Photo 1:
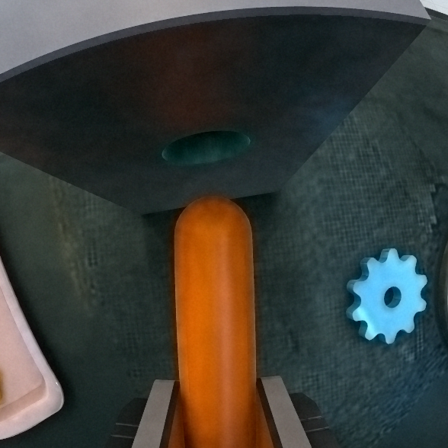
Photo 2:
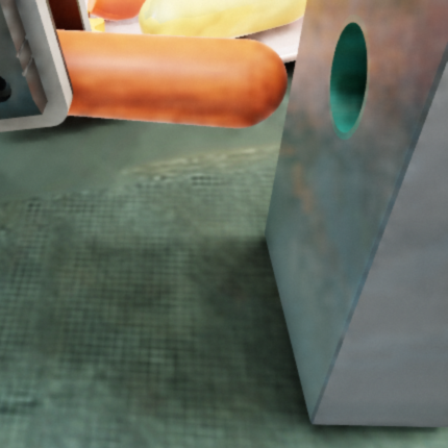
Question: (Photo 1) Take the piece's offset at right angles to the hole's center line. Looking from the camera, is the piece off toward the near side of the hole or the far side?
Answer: Far side

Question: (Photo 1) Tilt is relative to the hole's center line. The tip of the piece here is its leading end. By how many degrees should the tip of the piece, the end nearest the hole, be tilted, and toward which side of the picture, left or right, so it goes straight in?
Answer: 8° to the left

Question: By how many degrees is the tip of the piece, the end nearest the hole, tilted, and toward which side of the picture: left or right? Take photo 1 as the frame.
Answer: 8° to the right

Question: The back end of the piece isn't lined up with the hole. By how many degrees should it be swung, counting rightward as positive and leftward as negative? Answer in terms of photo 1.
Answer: +8°

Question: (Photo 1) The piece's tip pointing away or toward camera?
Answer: away

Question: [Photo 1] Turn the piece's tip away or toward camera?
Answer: toward
